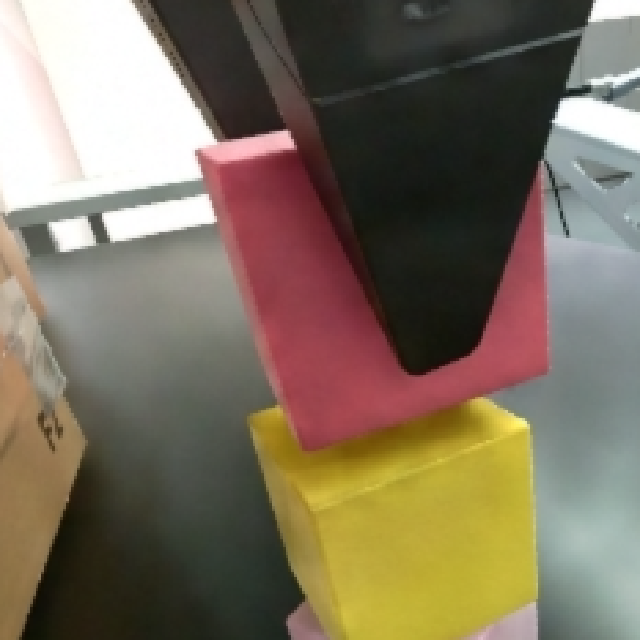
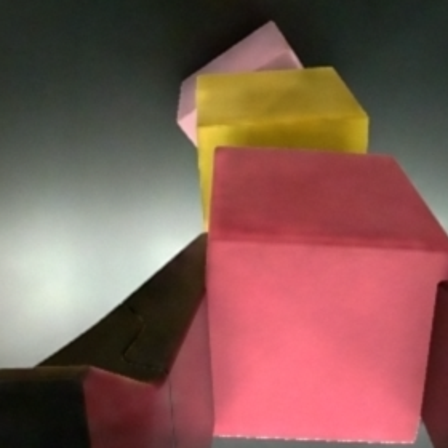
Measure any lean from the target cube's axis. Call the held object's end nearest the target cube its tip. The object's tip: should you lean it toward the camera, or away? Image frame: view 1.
toward

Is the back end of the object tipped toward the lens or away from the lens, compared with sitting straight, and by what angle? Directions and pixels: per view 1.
Toward the lens, 3.0°

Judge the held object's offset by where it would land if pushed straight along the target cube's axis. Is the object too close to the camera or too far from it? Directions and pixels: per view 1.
Too far

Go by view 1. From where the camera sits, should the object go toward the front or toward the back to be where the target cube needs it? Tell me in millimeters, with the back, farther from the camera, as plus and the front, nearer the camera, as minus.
-2.6 mm

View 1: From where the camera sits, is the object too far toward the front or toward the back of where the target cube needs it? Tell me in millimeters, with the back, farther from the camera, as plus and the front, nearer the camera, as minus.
+2.6 mm

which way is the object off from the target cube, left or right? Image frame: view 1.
right

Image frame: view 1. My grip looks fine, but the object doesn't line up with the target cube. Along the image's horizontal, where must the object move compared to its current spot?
To the left of it.

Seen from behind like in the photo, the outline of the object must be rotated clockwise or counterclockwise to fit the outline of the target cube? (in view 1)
counterclockwise

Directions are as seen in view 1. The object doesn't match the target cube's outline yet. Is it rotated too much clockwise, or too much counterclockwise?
It's rotated too much clockwise.

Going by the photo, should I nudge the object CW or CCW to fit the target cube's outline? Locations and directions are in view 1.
Nudge it 6.7° CCW.
